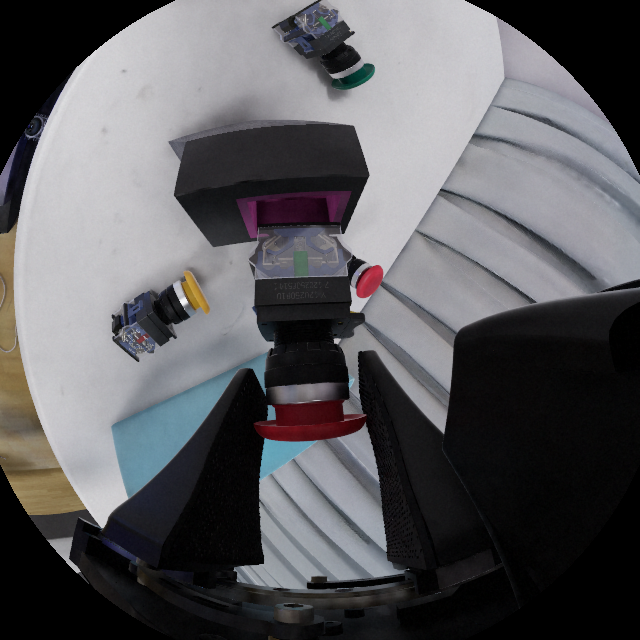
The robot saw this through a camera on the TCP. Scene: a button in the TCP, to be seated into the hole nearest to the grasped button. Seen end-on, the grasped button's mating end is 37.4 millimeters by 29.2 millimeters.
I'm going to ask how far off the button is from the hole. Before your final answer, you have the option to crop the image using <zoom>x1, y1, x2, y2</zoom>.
<zoom>30, 170, 410, 550</zoom>
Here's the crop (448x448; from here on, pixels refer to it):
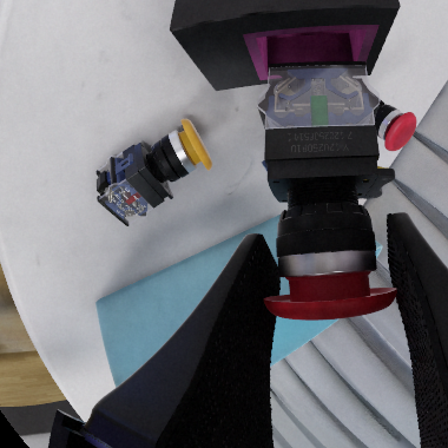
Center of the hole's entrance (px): [311, 54]
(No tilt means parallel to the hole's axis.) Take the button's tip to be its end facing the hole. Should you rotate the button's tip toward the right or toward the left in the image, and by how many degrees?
Toward the left, 3°
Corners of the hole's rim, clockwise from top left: [255, 37], [366, 29], [354, 68], [267, 76]
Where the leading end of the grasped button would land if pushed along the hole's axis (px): [313, 53]
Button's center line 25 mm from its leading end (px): [319, 148]
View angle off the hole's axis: 59°
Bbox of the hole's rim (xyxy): [255, 29, 366, 76]
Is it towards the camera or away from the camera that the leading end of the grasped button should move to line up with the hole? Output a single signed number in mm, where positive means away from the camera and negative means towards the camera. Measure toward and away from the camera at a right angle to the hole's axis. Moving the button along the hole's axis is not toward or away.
0.7
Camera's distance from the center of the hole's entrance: 11.4 cm
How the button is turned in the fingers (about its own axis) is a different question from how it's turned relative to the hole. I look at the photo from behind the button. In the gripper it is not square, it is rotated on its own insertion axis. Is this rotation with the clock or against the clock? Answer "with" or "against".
with
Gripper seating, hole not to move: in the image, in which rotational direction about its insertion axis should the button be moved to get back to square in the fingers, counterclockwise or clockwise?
Counterclockwise
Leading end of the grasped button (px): [317, 87]
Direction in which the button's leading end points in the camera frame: [-0.07, -0.94, 0.32]
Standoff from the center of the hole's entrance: 15.2 mm
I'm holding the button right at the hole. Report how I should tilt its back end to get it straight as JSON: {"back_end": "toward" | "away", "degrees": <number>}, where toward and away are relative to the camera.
{"back_end": "away", "degrees": 13}
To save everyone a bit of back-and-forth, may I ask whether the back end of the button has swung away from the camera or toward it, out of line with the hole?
Toward
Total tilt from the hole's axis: 13°
